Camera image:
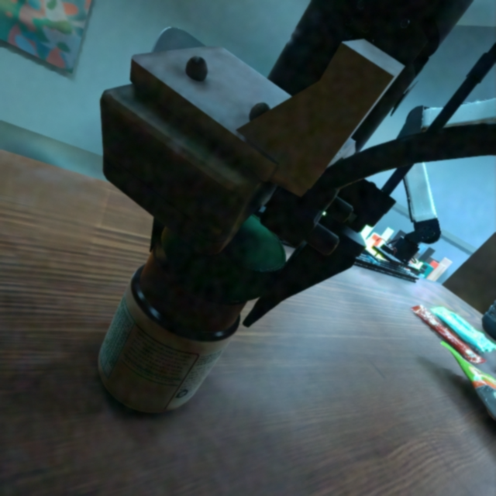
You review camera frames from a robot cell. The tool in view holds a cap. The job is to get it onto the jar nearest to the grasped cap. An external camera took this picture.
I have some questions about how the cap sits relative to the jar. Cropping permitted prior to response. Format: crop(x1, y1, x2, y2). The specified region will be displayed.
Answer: crop(100, 160, 310, 370)
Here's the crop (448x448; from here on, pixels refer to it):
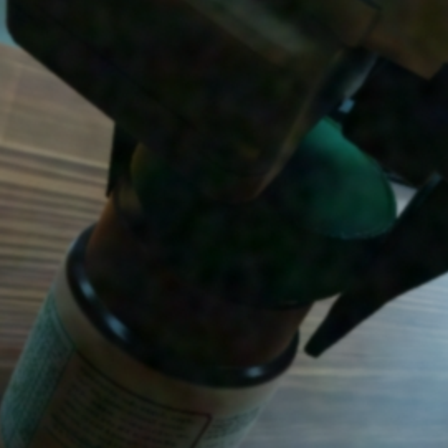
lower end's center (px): (252, 205)
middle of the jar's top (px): (224, 230)
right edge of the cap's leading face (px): (358, 267)
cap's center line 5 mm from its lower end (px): (261, 191)
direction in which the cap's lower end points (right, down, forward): [-0.49, 0.74, 0.46]
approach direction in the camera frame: [-0.48, 0.81, 0.34]
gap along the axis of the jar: 5.7 mm
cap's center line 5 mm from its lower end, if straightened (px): (261, 190)
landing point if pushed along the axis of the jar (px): (243, 222)
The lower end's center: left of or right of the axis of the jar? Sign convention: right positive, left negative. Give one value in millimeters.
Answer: 3.2
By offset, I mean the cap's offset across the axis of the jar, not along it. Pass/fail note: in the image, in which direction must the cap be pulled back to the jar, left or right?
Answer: Left
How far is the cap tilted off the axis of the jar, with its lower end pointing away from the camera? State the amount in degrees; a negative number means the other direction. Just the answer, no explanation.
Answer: 8
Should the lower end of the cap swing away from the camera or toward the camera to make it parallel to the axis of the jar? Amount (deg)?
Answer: 8° toward
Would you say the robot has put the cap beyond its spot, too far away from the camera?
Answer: Yes
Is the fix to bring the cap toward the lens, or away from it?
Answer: Toward the lens, 9.6 mm.
